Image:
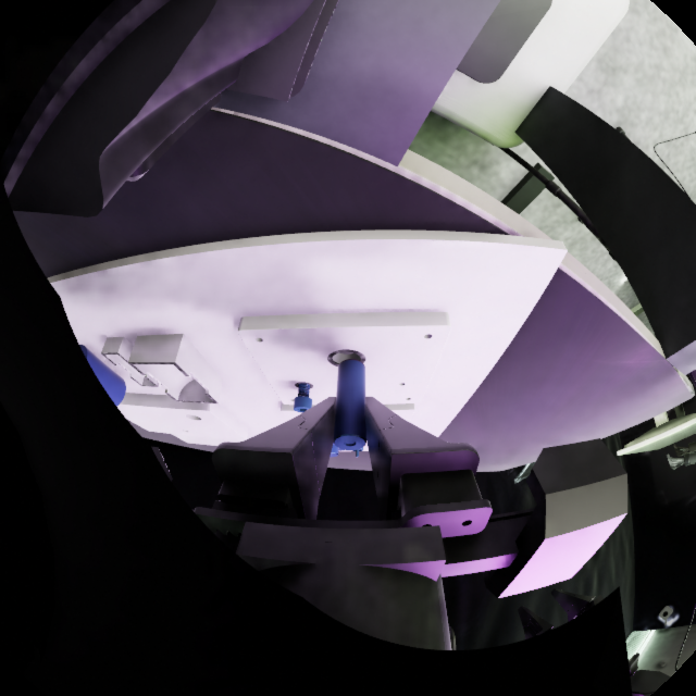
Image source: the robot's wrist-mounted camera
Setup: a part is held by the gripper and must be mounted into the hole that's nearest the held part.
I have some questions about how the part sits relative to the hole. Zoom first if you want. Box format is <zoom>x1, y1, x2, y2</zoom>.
<zoom>250, 320, 400, 470</zoom>
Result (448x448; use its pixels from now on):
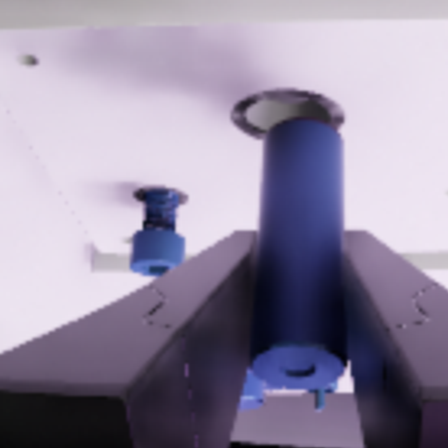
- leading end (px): (303, 143)
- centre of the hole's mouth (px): (287, 117)
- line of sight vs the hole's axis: 62°
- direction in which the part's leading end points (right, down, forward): [0.03, -0.69, 0.72]
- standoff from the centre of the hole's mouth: 5.8 mm
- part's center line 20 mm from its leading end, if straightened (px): (302, 241)
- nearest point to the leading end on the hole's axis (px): (287, 144)
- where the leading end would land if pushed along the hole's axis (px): (303, 116)
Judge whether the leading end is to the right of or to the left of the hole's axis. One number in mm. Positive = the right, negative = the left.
3.1
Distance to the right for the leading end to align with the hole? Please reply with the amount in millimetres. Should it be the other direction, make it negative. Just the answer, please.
-3.1
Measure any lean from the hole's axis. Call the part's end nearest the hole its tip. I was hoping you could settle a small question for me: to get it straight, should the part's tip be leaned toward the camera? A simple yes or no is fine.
Yes
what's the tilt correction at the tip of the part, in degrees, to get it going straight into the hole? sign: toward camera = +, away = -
+16°
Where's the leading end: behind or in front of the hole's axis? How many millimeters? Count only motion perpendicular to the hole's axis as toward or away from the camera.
0.4 mm in front
